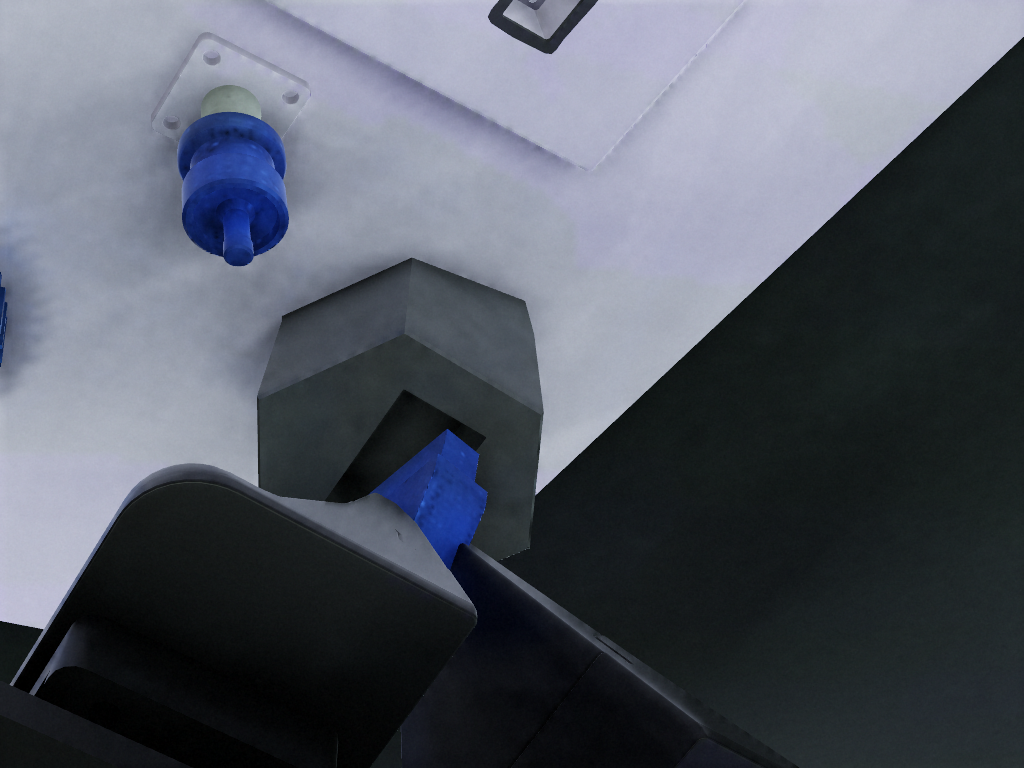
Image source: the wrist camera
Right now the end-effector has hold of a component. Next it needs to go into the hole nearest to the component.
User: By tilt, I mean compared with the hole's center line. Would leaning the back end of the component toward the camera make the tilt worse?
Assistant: No

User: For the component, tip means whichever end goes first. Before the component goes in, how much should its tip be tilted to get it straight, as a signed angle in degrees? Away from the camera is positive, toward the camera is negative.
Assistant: +8°

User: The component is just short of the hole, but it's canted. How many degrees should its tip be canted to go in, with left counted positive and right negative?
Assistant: +5°

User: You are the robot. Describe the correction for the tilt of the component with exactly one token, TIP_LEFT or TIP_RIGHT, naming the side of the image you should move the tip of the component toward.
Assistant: TIP_LEFT

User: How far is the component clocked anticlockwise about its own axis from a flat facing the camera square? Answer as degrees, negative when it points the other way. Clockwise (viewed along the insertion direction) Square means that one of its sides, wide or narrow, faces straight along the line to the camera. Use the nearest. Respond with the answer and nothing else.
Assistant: -32

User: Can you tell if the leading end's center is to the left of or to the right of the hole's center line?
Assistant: right

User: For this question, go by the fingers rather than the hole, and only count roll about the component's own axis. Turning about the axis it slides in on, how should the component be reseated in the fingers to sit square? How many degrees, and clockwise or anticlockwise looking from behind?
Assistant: 10 degrees anticlockwise

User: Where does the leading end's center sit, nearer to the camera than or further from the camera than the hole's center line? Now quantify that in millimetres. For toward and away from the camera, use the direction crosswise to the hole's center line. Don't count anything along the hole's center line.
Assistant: nearer, 4.1 mm

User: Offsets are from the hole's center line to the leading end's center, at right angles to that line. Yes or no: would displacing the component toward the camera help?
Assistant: No

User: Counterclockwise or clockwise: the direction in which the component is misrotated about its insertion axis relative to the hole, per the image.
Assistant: clockwise

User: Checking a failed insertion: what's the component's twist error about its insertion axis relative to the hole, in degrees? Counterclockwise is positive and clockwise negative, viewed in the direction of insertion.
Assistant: -10°
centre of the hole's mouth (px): (398, 476)
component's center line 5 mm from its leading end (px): (417, 496)
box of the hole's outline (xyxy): [312, 389, 486, 559]
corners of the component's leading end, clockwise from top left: (365, 495), (447, 428), (479, 454), (397, 519)
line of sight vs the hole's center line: 31 deg
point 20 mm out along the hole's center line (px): (391, 549)
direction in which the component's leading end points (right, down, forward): [0.07, -0.56, 0.82]
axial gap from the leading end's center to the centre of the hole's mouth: 5.9 mm
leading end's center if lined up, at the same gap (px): (396, 497)
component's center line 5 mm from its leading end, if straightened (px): (420, 493)
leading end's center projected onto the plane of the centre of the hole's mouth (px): (423, 455)
